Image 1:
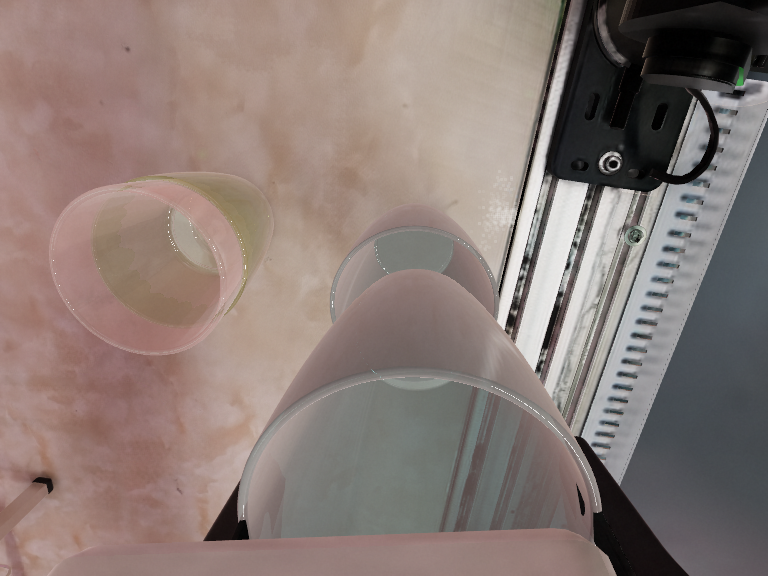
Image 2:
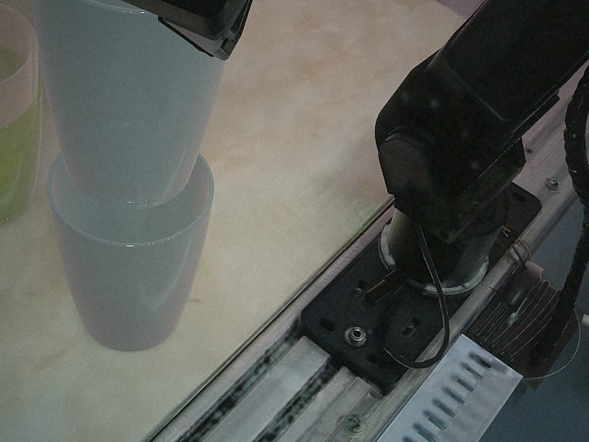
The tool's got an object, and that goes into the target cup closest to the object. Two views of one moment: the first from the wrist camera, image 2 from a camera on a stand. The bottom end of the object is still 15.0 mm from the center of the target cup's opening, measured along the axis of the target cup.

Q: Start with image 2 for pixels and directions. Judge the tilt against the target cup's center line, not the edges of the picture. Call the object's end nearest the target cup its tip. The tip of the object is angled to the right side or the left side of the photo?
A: It is angled to the left side.
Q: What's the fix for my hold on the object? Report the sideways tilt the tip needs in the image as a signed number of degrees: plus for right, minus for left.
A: 1.6°
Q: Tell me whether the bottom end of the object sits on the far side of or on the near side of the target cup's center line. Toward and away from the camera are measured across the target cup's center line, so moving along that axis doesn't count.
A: near side
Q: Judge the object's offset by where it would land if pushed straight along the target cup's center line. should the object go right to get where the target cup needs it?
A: yes
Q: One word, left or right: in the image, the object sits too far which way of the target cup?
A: left
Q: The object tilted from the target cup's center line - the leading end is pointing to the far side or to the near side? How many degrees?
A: 2.4° to the near side
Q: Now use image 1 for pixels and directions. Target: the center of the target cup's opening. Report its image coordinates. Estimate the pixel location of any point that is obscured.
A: x=413, y=309
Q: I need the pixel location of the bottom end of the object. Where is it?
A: x=415, y=330
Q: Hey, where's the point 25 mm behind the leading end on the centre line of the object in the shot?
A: x=415, y=355
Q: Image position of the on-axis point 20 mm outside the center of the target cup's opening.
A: x=413, y=327
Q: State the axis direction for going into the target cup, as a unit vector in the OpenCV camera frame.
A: [0.06, -0.36, 0.93]
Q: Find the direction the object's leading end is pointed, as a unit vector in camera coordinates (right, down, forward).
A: [0.06, -0.31, 0.95]
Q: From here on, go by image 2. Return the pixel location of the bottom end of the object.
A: x=129, y=166
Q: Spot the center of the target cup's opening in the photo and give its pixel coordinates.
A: x=132, y=181
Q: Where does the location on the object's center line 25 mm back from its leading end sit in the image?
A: x=131, y=126
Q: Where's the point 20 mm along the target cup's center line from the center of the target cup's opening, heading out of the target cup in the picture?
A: x=132, y=152
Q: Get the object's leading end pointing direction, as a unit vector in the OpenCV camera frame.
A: [-0.17, 0.67, 0.73]
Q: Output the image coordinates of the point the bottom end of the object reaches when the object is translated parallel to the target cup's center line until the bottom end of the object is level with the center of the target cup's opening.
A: x=129, y=187
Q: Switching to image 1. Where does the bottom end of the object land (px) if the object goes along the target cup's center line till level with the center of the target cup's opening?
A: x=415, y=316
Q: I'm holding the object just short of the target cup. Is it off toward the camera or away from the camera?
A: It's off away from the camera.
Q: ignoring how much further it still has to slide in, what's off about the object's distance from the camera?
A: it's too far
